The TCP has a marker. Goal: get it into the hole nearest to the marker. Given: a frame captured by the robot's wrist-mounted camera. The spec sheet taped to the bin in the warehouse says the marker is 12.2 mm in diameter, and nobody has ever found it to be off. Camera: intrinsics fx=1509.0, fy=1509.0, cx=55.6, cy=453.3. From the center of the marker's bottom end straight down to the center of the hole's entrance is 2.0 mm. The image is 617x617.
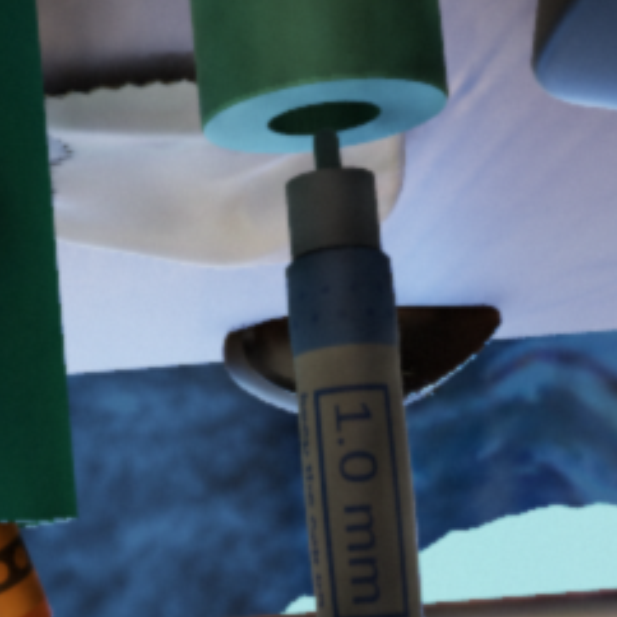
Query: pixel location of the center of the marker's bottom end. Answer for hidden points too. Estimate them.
[324, 128]

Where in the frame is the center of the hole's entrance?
[323, 118]

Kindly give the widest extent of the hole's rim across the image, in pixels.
114 px

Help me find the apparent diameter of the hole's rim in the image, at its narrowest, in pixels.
32 px

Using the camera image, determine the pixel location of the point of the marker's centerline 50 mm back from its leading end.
[363, 554]

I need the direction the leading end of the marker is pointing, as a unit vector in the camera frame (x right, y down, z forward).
[-0.06, -0.99, 0.14]

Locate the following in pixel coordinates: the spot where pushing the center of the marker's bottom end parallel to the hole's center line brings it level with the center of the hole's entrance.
[323, 111]

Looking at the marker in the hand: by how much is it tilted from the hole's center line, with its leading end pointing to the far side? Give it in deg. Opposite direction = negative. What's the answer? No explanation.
4

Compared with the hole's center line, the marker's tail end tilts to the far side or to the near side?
Near side

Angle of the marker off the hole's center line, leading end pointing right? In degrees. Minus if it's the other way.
0

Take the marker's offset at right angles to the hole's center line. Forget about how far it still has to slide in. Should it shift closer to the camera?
No

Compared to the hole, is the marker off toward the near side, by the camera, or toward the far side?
Toward the near side, 3.1 mm.
